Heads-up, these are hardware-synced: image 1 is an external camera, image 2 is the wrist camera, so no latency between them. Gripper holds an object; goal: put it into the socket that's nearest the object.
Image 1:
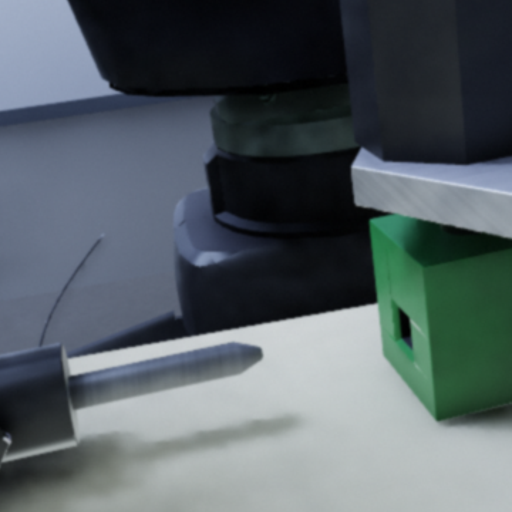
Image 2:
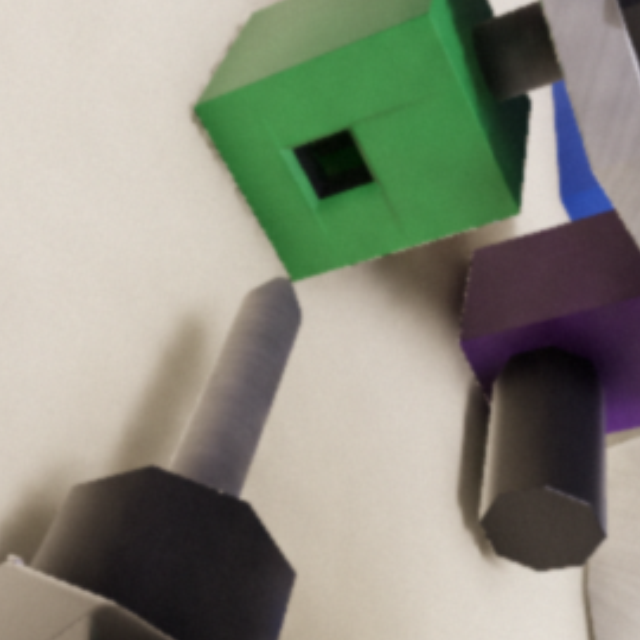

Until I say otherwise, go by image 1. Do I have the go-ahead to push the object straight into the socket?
Not yet. Move the object 0.0014 m down in the image and 0.0007 m towards the camera. Then guide it straight in.
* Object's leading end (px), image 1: (262, 352)
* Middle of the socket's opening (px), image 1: (404, 330)
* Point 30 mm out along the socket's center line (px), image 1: (216, 372)
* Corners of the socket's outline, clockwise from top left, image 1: (394, 304), (409, 319), (413, 357), (398, 340)
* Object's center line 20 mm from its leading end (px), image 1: (132, 380)
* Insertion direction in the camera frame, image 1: [0.97, -0.18, 0.15]
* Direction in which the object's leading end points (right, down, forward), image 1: [0.97, -0.17, 0.14]
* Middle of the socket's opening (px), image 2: (331, 168)
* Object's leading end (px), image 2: (282, 285)
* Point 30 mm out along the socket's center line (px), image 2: (258, 357)
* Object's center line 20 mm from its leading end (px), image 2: (215, 451)
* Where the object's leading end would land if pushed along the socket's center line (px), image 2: (333, 154)
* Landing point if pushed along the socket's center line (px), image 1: (400, 322)

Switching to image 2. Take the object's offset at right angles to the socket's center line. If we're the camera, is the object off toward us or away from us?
toward us

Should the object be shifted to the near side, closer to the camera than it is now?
No
